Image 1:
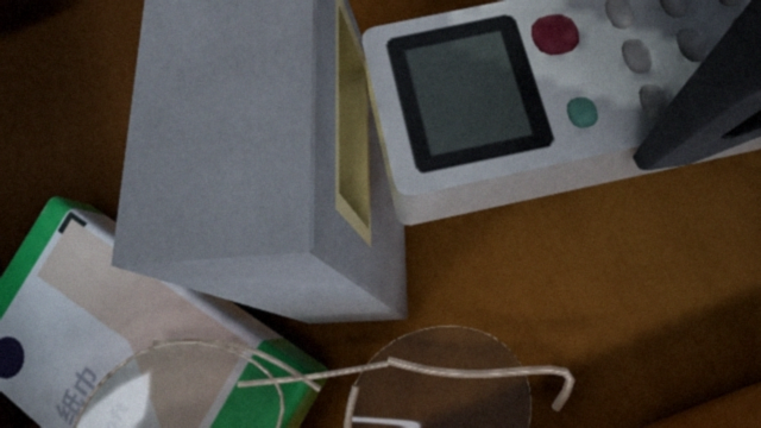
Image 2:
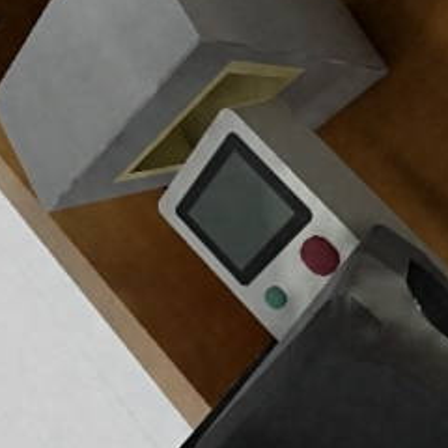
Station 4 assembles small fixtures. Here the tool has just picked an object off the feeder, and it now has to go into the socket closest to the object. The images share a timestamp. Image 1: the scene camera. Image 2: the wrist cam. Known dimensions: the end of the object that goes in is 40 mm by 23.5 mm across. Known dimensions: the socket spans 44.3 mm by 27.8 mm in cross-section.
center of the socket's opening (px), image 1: [354, 123]
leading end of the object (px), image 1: [380, 133]
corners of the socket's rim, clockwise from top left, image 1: [338, 5], [365, 71], [368, 229], [339, 192]
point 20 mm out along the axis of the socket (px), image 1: [439, 113]
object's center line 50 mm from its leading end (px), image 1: [590, 89]
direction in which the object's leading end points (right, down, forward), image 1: [-0.98, 0.21, -0.01]
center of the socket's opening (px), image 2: [210, 125]
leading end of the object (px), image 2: [214, 149]
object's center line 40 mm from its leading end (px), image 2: [314, 253]
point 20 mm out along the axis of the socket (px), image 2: [246, 185]
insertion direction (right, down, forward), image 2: [-0.52, -0.84, 0.16]
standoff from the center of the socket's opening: 6 mm
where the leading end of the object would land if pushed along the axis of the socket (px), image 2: [204, 131]
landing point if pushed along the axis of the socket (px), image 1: [354, 136]

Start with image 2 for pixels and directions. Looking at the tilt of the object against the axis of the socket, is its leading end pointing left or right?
left

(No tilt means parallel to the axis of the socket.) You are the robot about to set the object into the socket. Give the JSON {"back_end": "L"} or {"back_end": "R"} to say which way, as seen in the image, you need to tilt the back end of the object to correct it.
{"back_end": "L"}

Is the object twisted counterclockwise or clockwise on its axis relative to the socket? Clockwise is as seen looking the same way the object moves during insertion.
counterclockwise

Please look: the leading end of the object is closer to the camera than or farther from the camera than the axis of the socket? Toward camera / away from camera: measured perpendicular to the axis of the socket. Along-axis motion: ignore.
farther

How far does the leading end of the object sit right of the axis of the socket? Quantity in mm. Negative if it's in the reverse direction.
-2

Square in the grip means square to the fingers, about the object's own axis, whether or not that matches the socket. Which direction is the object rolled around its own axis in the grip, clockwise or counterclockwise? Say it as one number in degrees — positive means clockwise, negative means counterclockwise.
-8

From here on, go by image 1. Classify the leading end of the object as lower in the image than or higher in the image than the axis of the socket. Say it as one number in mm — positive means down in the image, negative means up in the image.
3

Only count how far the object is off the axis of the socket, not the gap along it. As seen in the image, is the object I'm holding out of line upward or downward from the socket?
downward
